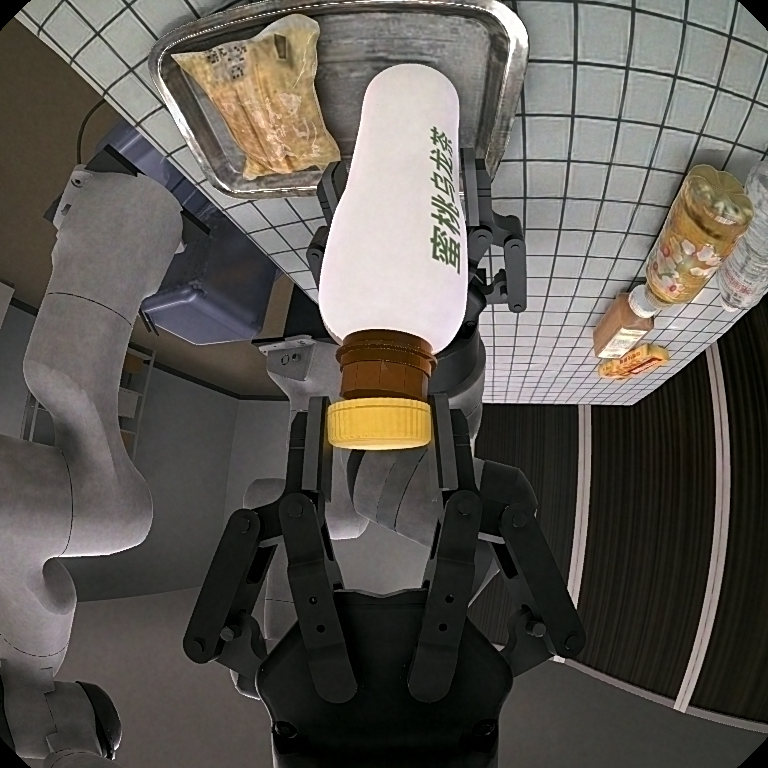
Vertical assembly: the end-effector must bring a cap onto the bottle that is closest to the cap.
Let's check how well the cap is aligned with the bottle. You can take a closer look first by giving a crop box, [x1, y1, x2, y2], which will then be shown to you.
[300, 300, 490, 490]
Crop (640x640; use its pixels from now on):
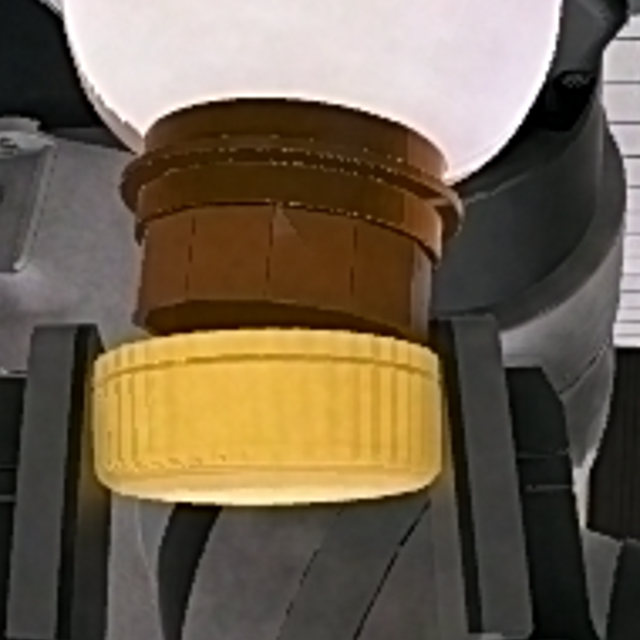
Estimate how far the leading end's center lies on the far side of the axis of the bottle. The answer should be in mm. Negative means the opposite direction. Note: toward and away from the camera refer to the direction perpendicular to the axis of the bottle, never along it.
0
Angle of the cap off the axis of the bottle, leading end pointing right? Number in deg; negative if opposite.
-6
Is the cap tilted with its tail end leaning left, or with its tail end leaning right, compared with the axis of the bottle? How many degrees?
Right, 6°
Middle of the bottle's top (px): [277, 335]
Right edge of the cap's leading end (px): [439, 366]
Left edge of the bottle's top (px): [130, 320]
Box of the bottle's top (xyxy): [132, 297, 425, 366]
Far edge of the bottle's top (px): [274, 363]
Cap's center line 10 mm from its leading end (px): [267, 455]
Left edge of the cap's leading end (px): [93, 369]
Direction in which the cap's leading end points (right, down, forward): [-0.02, -0.96, 0.27]
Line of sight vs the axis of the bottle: 78°
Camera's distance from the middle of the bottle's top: 13.9 cm
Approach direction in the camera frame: [0.10, -0.96, 0.25]
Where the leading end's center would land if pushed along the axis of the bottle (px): [270, 334]
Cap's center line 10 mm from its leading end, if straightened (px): [257, 454]
